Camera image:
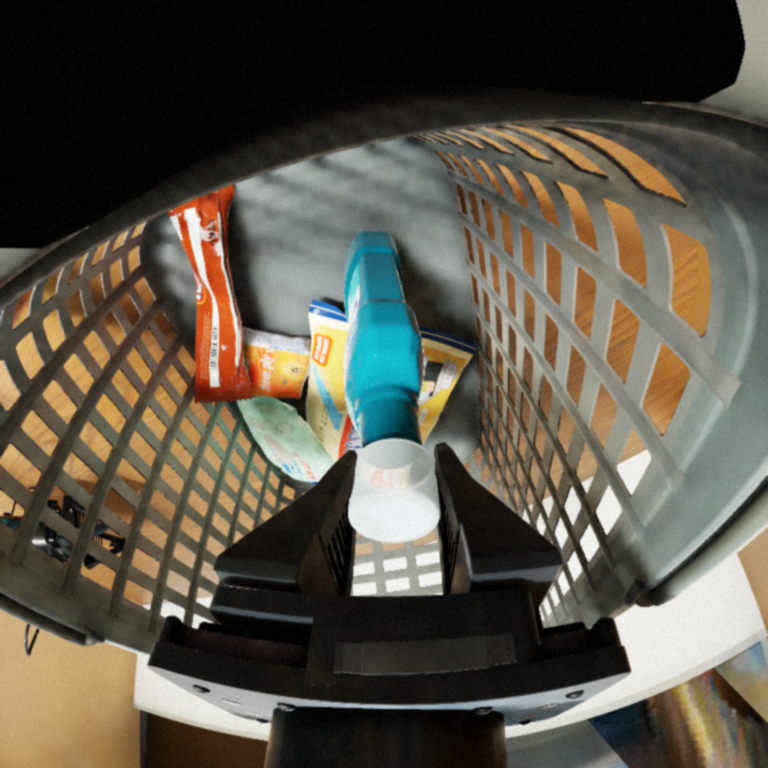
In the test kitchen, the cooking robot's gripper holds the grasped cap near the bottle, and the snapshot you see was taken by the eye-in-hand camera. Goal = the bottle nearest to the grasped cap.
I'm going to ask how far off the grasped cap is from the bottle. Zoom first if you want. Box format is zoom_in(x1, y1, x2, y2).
zoom_in(350, 400, 510, 560)
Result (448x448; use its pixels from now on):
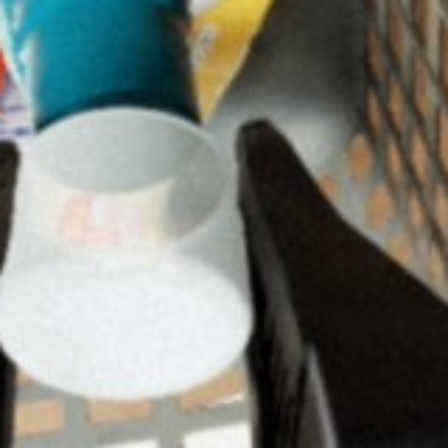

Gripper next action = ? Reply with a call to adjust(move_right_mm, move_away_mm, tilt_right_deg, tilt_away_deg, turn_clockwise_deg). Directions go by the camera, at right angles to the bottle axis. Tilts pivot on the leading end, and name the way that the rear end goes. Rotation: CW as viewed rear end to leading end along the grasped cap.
adjust(-0.1, 0.0, 5, 7, 0)

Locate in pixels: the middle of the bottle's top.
[118, 150]

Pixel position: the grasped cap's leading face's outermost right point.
[237, 179]

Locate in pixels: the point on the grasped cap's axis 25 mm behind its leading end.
[123, 327]

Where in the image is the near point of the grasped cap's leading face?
[115, 104]

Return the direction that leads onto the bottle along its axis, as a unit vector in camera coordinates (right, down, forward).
[-0.08, -0.68, 0.73]

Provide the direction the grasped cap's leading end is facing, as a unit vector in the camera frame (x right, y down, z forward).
[0.02, -0.59, 0.81]

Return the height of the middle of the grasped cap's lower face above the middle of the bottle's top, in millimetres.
6.6 mm

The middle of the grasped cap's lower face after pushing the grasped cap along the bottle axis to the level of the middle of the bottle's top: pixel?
[119, 150]
